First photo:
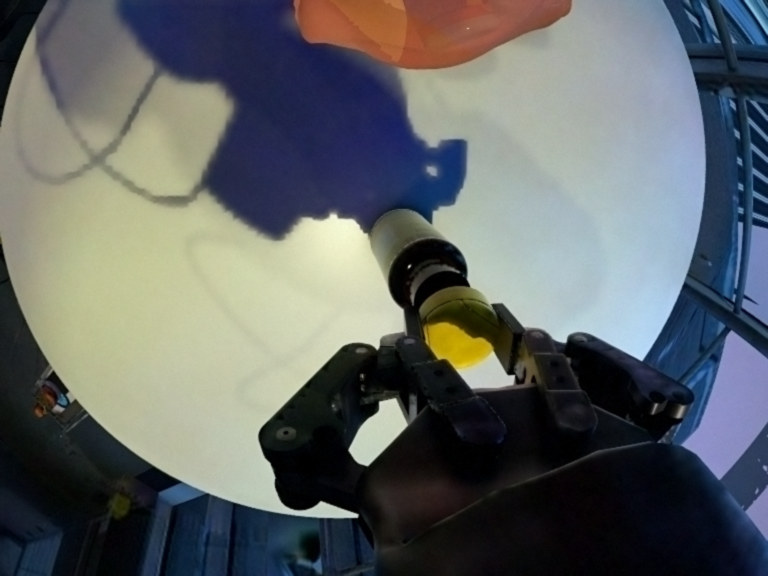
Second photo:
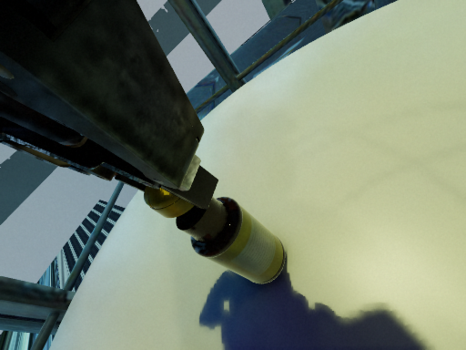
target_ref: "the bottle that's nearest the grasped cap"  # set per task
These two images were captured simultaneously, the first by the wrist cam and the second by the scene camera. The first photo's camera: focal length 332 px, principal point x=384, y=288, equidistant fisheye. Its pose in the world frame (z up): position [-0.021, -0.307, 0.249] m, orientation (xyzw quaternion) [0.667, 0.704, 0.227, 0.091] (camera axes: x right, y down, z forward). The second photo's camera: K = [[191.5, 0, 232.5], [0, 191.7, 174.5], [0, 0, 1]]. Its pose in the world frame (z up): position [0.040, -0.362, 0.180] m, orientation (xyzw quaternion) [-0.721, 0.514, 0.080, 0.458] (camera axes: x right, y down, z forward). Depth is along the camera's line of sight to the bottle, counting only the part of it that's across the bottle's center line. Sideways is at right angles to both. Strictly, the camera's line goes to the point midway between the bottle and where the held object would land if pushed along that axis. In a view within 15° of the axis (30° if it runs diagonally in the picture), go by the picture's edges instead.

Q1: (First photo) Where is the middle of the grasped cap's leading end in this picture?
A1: x=454, y=319
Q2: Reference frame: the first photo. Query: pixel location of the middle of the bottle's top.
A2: x=443, y=298
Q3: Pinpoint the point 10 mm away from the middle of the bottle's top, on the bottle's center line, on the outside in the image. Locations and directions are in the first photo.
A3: x=449, y=308
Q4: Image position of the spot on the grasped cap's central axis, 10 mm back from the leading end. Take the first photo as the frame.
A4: x=458, y=331
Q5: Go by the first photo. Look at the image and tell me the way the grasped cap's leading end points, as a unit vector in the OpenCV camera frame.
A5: [-0.02, -0.52, 0.85]
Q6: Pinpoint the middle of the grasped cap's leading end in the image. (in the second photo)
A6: x=182, y=193
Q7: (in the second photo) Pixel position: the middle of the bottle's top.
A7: x=192, y=208
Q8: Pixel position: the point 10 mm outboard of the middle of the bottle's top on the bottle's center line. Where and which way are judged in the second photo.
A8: x=181, y=201
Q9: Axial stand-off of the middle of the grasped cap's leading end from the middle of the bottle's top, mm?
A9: 11.8 mm
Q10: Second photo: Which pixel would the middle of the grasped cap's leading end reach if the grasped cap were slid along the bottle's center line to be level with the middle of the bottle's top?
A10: x=193, y=201
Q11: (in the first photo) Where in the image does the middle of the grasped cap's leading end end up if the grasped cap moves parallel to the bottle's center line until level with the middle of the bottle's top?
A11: x=446, y=307
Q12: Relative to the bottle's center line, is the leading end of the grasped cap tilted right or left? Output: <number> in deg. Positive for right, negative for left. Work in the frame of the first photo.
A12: 10
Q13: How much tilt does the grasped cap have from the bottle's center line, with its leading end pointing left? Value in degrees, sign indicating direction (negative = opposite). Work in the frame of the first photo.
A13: -10
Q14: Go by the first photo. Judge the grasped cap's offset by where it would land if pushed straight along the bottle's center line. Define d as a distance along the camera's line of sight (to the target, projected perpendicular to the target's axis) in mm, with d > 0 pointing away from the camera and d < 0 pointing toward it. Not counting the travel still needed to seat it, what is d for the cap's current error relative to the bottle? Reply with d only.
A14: 6.3
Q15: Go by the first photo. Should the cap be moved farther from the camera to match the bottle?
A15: No
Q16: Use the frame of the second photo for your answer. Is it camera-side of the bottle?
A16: No.
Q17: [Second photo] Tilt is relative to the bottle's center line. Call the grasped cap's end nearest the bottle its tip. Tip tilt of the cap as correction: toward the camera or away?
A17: As correction, the tip should be tilted 8° toward the camera.
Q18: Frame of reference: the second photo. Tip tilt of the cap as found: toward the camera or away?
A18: As found, the tip is tilted 8° away from the camera.
